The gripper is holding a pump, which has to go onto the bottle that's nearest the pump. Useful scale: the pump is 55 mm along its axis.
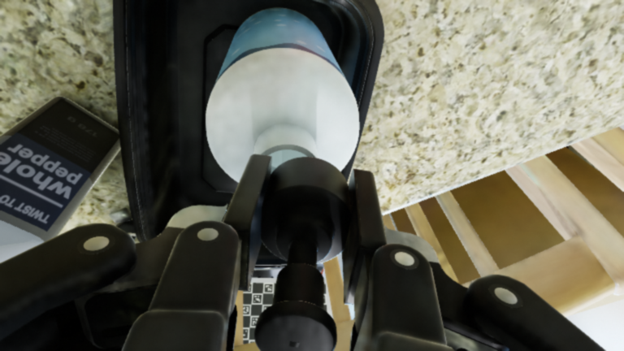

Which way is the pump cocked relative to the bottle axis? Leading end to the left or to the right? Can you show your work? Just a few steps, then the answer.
Leading end at (307, 193)
50 mm back along its center line: (296, 318)
If it were straight, that would be at (325, 336)
The difference has a component of 27.4 px to the left
At about 4.79 px/mm, that's 27.4 / 4.79 = 5.7 mm
Its tail end leans asin(5.7 / 50) = 7° that way, so its leading end points to the right
Final answer: right
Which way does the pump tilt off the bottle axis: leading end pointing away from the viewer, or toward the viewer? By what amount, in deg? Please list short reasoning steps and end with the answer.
Leading end at (307, 193)
50 mm back along its center line: (296, 318)
If it were straight, that would be at (325, 336)
The difference has a component of 17.4 px toward the viewer
At about 2.71 px/mm, that's 17.4 / 2.71 = 6.4 mm
Its tail end leans asin(6.4 / 50) = 7° that way, so its leading end points away from the viewer
Final answer: away, 7°
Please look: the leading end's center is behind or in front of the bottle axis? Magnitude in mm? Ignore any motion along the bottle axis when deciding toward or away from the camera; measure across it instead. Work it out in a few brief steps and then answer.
Leading end at (307, 193), bottle at (286, 174)
Gap along the axis ≈ 8.8 mm
Pushed straight on, it lands at (305, 178)
Its miss has a component of 5.6 px away from the viewer
Scale that way ≈ 2.33 px/mm
Offset = 5.6 / 2.33 = 2.4 mm
Final answer: behind, 2.4 mm
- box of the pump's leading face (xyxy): [266, 156, 349, 227]
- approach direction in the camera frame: [-0.09, -0.57, 0.82]
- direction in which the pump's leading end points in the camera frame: [0.03, -0.46, 0.89]
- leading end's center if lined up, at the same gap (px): (287, 189)
